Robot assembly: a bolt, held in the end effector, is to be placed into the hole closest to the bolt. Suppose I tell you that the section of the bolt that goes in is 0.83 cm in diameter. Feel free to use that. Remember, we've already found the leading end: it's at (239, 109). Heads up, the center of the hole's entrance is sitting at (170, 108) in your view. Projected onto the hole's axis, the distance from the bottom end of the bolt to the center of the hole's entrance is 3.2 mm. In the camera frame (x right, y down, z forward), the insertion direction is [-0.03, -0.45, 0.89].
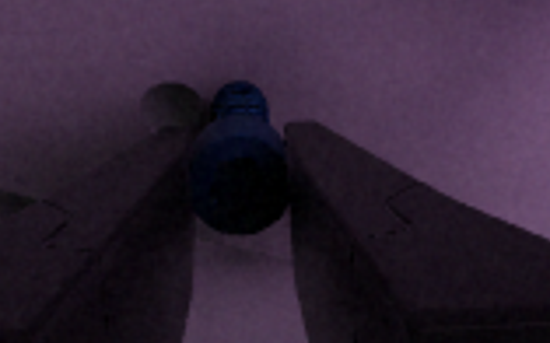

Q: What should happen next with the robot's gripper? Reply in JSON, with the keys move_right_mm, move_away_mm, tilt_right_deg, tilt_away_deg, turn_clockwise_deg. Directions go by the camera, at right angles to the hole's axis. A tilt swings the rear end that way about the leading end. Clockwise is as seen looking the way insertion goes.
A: {"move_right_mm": -9.9, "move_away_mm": 2.2, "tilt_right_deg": 1, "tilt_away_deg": 19, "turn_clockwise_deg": 0}
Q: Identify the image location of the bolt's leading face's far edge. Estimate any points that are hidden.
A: (239, 137)
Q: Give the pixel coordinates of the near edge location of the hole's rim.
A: (169, 82)
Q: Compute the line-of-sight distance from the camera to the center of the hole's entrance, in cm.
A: 19.4 cm
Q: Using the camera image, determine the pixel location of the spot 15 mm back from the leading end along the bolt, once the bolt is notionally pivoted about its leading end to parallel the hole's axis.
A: (242, 181)
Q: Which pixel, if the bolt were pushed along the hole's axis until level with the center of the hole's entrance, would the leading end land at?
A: (238, 94)
